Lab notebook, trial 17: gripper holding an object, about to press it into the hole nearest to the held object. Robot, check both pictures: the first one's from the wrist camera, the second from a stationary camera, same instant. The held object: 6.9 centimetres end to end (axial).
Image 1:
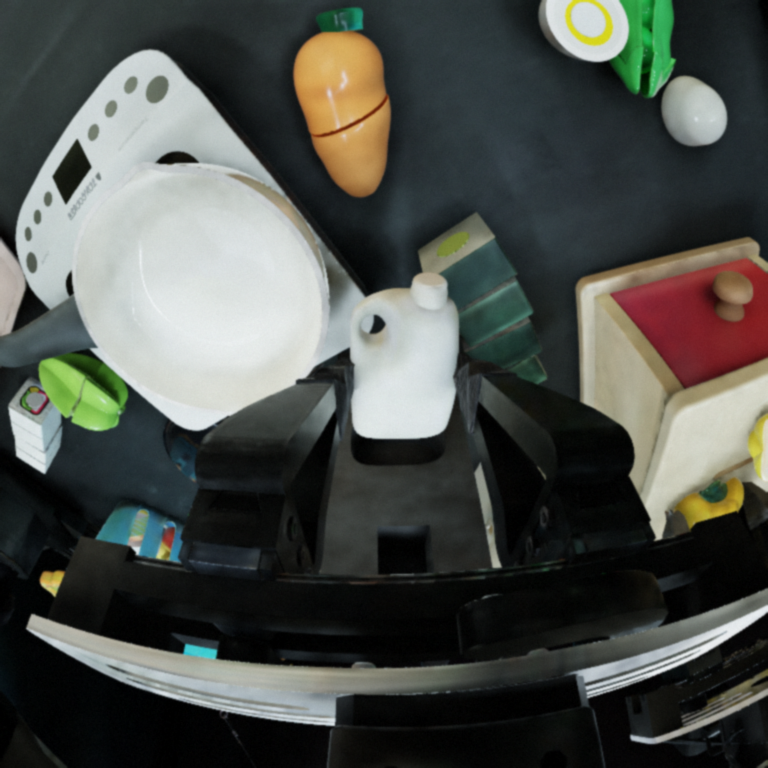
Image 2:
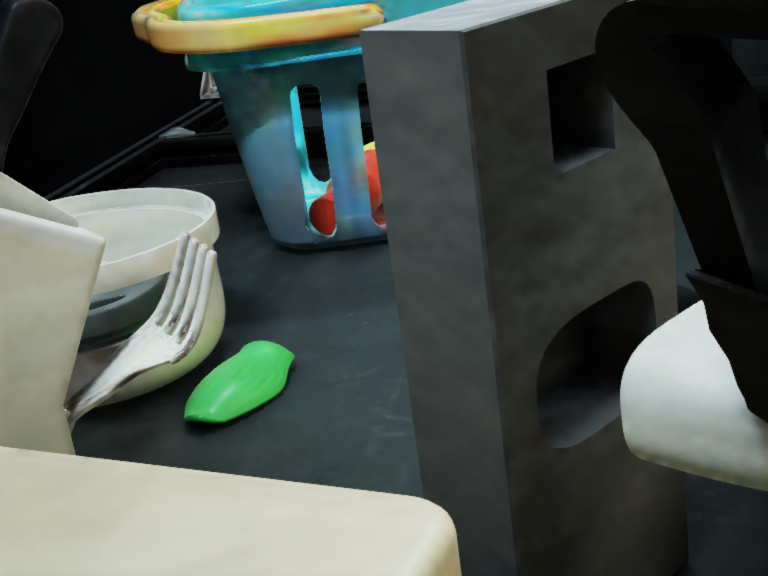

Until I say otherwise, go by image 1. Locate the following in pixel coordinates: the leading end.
(399,415)

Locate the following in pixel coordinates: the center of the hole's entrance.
(398,440)

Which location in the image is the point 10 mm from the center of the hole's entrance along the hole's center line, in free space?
(399,426)

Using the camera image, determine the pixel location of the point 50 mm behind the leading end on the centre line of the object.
(408,323)

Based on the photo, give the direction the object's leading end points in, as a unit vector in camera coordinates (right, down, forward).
[-0.03, 0.72, 0.69]

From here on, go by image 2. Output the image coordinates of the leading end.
(675,376)

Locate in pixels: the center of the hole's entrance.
(600,365)

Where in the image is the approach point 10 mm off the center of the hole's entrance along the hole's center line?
(639,375)

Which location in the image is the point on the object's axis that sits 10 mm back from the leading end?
(718,385)

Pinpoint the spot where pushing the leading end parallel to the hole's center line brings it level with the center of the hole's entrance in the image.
(600,358)

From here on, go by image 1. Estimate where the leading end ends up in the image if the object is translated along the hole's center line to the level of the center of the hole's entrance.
(398,443)

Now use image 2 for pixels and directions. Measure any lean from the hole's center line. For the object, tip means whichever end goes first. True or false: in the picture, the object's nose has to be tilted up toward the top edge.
True

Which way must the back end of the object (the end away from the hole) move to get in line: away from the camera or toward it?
Away from the camera

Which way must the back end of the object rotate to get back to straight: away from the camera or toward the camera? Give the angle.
Away from the camera, 2°

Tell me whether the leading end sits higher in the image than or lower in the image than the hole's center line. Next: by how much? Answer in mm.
Higher, 2 mm

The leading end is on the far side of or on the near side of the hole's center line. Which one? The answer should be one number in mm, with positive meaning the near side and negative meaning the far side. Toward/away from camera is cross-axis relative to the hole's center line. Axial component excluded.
+1
